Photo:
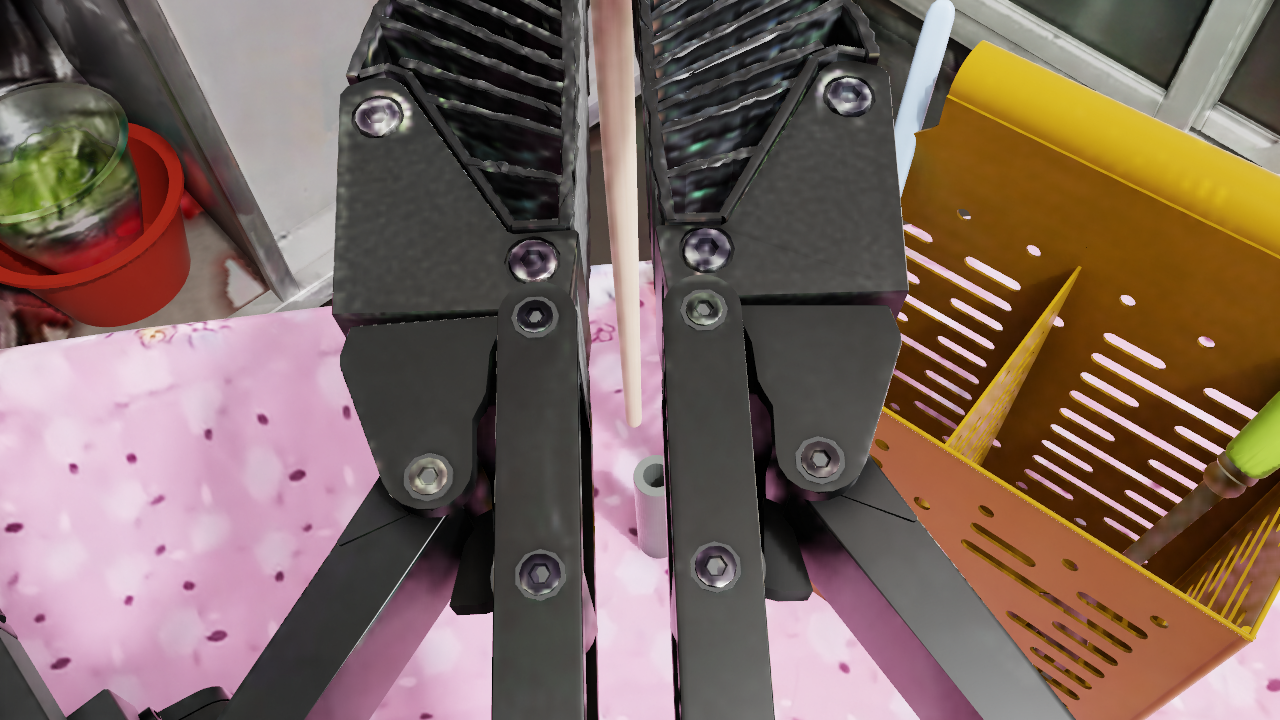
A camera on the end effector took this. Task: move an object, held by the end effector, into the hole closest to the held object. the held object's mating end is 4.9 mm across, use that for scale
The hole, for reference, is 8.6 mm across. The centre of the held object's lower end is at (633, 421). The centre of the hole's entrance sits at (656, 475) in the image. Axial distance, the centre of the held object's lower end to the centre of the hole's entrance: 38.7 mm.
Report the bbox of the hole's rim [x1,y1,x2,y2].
[643, 463, 670, 487]
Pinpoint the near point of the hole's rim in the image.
(657, 487)
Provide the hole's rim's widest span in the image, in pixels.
27
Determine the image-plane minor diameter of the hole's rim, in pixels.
24
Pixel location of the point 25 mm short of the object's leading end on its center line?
(631, 384)
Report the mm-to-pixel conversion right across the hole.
3.1
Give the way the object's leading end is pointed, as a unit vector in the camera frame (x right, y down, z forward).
[0.02, 0.45, 0.89]
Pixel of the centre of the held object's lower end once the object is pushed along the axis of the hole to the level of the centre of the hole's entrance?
(638, 482)
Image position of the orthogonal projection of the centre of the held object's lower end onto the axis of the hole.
(654, 414)
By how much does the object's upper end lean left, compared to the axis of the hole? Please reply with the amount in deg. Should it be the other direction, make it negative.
-1
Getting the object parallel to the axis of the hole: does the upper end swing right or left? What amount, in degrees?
1° left
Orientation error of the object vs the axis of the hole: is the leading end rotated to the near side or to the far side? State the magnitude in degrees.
6° to the far side
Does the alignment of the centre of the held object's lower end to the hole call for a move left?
No
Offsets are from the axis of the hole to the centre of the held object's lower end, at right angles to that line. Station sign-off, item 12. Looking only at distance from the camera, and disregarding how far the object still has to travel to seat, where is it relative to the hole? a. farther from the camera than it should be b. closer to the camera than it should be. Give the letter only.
b
